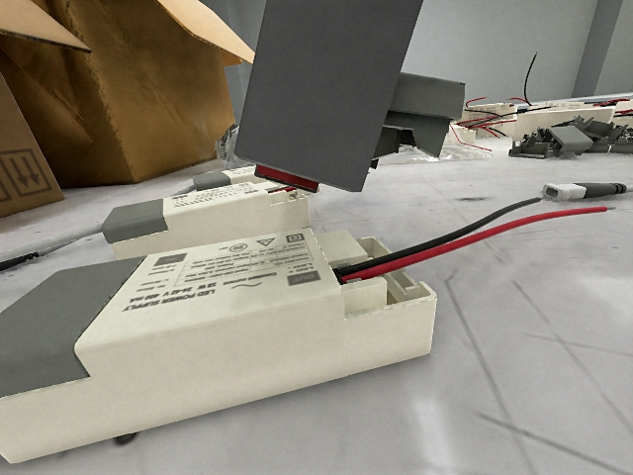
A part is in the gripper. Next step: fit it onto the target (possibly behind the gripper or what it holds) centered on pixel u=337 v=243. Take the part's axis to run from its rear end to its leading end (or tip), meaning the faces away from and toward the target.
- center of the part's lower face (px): (365, 164)
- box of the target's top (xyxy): [311, 228, 369, 262]
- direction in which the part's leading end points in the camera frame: [-0.06, 0.98, 0.17]
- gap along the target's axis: 23.1 mm
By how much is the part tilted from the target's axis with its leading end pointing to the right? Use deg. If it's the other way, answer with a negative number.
-7
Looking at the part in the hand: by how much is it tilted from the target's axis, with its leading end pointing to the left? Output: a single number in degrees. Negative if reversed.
+7
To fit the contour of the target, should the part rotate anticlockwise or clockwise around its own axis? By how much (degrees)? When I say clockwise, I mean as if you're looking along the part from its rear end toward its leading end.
1° anticlockwise
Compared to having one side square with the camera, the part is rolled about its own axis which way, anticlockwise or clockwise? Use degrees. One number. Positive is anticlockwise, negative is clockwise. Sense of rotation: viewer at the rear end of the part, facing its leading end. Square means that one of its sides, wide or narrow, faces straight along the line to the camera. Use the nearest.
+22
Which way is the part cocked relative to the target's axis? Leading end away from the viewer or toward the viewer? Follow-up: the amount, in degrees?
16° toward
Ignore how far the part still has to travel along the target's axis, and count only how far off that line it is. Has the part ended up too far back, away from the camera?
Yes
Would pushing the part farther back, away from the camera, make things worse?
Yes
